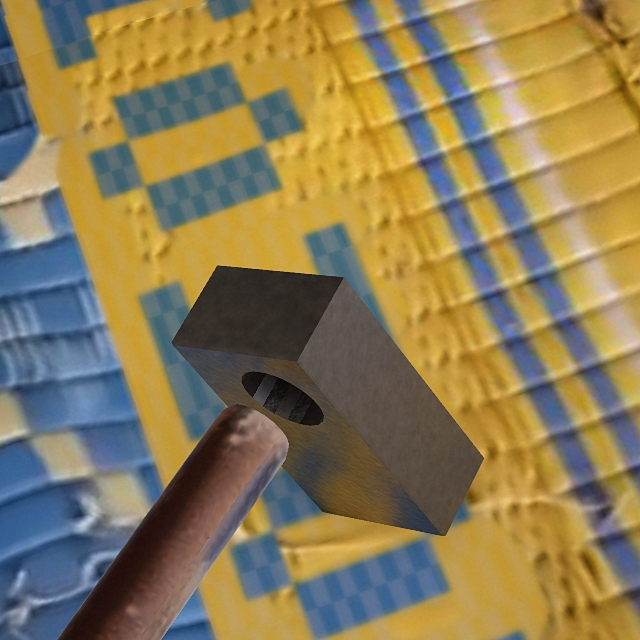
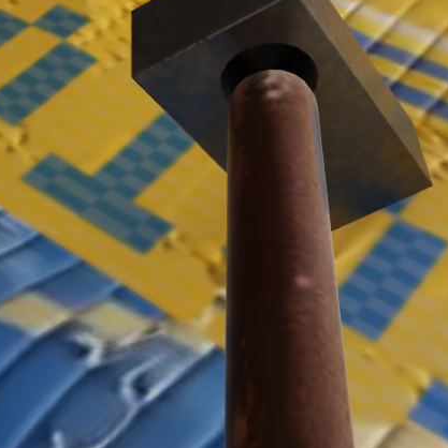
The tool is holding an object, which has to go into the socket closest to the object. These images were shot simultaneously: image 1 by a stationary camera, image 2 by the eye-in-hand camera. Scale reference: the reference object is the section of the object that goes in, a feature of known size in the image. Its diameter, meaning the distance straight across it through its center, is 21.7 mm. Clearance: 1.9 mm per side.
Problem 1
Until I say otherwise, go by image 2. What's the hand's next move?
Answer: Swing the object's back end 4.2° to the right and 4.3° further from the camera, pivoting on its leading end. Shift the object 5 mm further from the camera. Then slide it straight in.
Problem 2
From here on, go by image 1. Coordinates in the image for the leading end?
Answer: (258, 428)
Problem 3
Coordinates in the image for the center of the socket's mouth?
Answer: (282, 398)
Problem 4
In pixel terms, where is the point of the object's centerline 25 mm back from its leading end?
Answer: (208, 499)
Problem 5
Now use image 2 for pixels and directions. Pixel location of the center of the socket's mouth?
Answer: (269, 81)
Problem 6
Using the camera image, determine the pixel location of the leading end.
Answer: (272, 101)
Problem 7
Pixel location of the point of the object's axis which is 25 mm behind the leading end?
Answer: (275, 171)
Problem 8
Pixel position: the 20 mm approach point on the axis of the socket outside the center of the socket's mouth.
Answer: (278, 135)
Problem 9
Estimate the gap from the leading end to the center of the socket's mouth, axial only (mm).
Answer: 13
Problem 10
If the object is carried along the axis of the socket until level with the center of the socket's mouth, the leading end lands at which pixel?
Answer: (266, 67)
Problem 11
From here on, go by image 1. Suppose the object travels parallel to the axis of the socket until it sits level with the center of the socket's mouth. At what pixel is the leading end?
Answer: (279, 390)
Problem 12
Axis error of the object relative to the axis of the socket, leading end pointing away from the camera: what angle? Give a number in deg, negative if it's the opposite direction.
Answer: 2.4
